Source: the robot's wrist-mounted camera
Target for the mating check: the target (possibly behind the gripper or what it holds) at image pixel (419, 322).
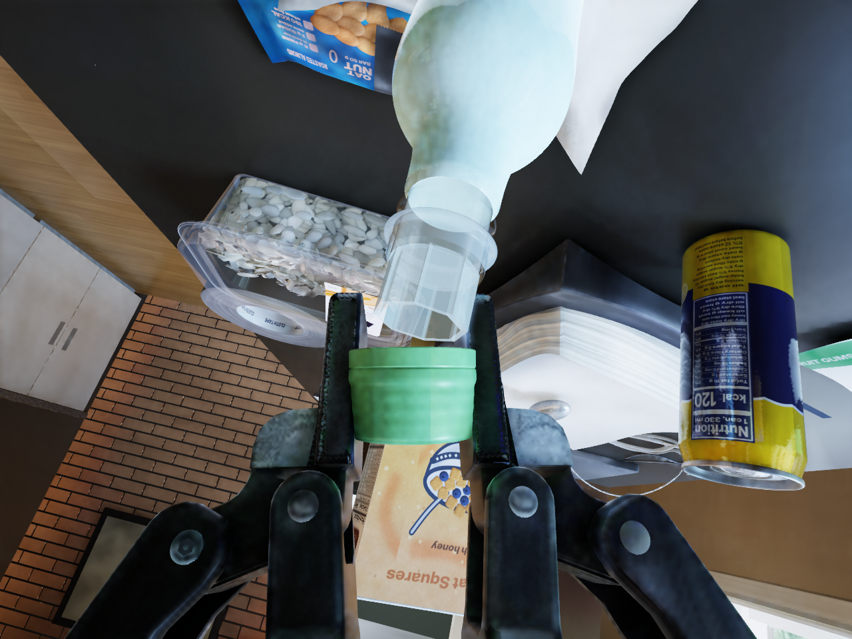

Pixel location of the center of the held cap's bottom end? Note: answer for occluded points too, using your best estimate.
(412, 350)
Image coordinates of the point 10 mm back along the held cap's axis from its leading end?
(412, 399)
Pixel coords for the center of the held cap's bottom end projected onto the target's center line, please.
(412, 351)
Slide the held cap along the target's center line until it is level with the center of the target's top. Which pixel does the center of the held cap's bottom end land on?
(420, 321)
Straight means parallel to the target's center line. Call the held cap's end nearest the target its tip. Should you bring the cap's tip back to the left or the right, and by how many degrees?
The right, 14.8°
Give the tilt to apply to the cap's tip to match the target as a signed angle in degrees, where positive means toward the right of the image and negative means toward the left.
+14.8°
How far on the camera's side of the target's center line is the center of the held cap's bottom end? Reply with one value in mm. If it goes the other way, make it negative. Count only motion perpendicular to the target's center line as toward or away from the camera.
0.6
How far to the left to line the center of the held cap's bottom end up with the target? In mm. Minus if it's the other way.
0.1
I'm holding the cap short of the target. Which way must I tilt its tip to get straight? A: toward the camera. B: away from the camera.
B
